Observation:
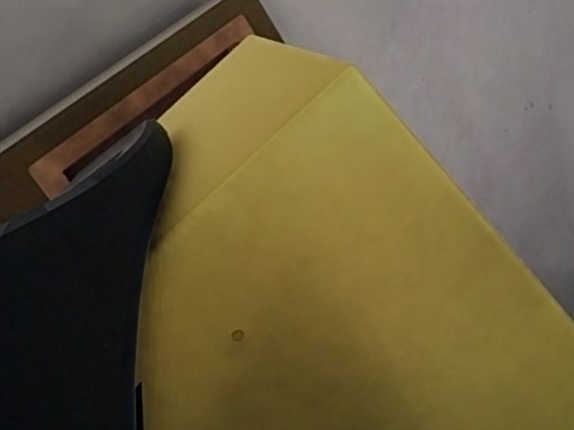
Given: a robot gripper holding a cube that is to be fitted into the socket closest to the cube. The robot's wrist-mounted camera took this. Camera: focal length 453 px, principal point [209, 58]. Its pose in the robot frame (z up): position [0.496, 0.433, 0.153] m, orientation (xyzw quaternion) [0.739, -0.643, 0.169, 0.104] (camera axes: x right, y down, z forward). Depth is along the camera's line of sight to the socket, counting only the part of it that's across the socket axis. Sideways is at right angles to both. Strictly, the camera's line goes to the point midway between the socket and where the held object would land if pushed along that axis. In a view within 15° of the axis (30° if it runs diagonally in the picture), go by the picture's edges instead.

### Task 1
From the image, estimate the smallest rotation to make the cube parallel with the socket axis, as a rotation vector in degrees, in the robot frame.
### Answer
[15, 12, 0]
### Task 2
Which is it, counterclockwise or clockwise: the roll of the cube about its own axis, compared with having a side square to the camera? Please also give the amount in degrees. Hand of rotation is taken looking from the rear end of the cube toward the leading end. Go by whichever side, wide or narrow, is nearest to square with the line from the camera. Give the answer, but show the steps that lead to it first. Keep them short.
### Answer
Across its leading end, its midline runs from [152, 286] to [330, 122]
Square to the camera, that would run from [128, 251] to [352, 158]
So it's rolled about 21° counterclockwise
Final answer: counterclockwise, 21°
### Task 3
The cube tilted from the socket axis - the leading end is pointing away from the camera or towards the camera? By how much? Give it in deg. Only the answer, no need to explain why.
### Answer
away, 10°
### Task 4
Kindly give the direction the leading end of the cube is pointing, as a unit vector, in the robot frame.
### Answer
[0.21, -0.26, -0.94]
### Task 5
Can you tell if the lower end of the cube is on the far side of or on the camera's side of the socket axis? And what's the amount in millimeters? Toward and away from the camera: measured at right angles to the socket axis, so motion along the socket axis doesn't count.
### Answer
camera's side, 0.6 mm
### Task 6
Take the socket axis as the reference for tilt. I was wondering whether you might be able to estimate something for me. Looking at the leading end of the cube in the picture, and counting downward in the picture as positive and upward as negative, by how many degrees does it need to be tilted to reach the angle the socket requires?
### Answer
+17°
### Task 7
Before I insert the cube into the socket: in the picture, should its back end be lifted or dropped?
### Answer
Lifted
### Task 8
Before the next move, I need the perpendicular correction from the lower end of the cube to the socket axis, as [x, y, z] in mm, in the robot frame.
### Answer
[0.6, -0.9, 0.0]
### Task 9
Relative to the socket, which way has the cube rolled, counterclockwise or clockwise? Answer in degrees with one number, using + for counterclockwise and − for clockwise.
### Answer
+9
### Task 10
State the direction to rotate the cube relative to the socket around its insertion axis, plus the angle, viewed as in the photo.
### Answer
clockwise, 9°
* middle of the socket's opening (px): [216, 187]
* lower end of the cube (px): [241, 204]
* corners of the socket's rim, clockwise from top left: [60, 171], [238, 39], [338, 199], [192, 348]
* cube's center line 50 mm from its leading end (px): [303, 361]
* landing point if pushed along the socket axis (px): [213, 189]
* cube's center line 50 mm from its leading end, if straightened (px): [397, 285]
